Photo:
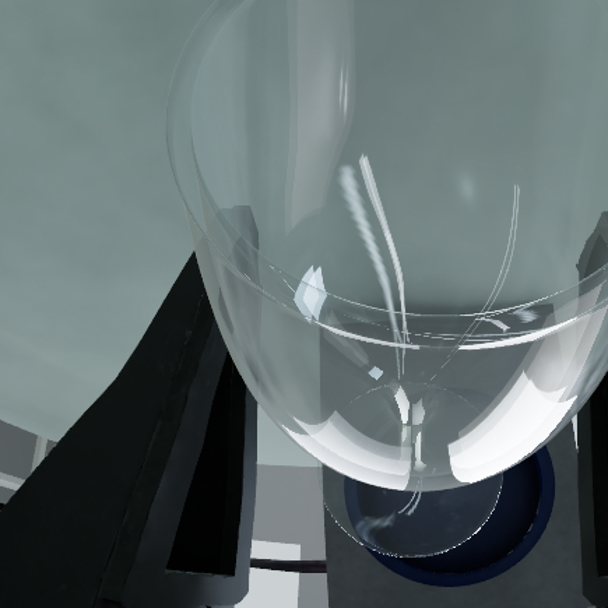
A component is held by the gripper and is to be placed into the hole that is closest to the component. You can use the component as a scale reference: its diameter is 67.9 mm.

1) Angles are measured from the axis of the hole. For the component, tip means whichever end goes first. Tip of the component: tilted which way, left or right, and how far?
5.9° to the left

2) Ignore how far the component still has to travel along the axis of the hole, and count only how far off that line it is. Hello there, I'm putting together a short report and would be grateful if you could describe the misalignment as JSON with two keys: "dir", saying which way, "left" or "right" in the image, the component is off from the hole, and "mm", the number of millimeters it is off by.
{"dir": "left", "mm": 14.0}

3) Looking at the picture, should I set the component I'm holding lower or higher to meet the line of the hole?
lower
